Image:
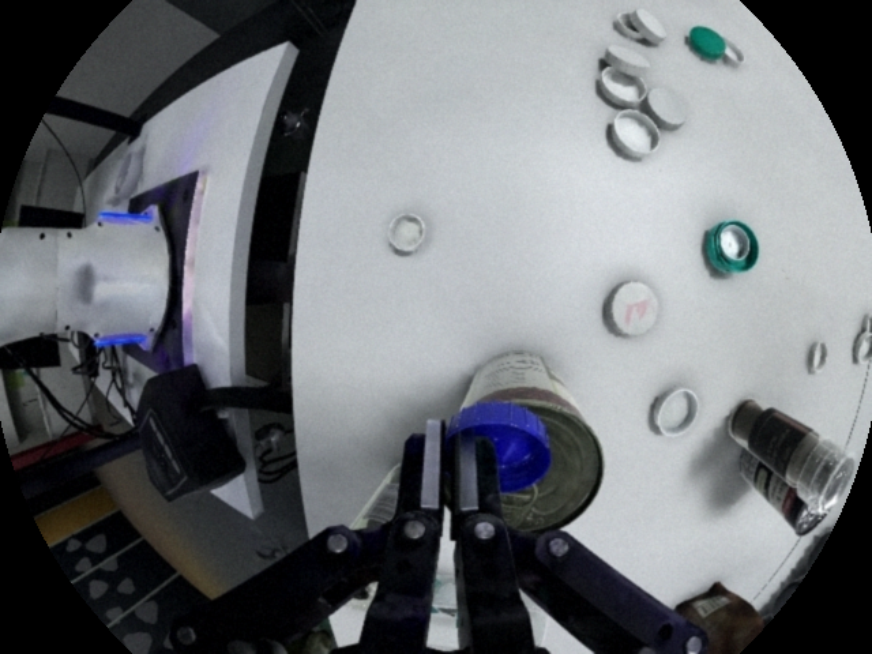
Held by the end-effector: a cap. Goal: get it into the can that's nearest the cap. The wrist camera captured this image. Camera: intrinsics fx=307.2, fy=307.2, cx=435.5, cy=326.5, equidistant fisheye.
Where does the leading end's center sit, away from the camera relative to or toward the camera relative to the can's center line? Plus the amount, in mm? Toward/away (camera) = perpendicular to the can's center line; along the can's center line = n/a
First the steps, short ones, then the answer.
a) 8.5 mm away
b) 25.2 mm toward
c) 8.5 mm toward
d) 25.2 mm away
Leading end at [496, 439], can at [519, 481]
Gap along the axis ≈ 8.3 mm
Pushed straight in, it lands at [497, 429]
Its miss has a component of 51.2 px toward the camera
Scale that way ≈ 2.03 px/mm
Offset = 51.2 / 2.03 = 25.2 mm
Answer: b
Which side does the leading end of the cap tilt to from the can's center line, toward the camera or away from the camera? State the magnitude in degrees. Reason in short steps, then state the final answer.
Leading end at [496, 439]
10 mm back along its center line: [494, 459]
If it were straight, that would be at [494, 451]
The difference has a component of 7.9 px away from the camera
At about 2.41 px/mm, that's 7.9 / 2.41 = 3.3 mm
Its tail end leans asin(3.3 / 10) = 19° that way, so its leading end points toward the camera
Answer: 19 deg toward
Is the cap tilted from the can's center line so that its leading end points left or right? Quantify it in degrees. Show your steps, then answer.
Leading end at [496, 439]
10 mm back along its center line: [494, 459]
If it were straight, that would be at [494, 451]
The difference has a component of 0.4 px left
At about 2.85 px/mm, that's 0.4 / 2.85 = 0.1 mm
Its tail end leans asin(0.1 / 10) = 1° that way, so its leading end points right
Answer: 1 deg right
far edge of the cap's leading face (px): [496, 470]
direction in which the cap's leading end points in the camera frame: [0.22, -0.43, 0.87]
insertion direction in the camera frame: [0.23, -0.11, 0.97]
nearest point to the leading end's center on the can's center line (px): [519, 492]
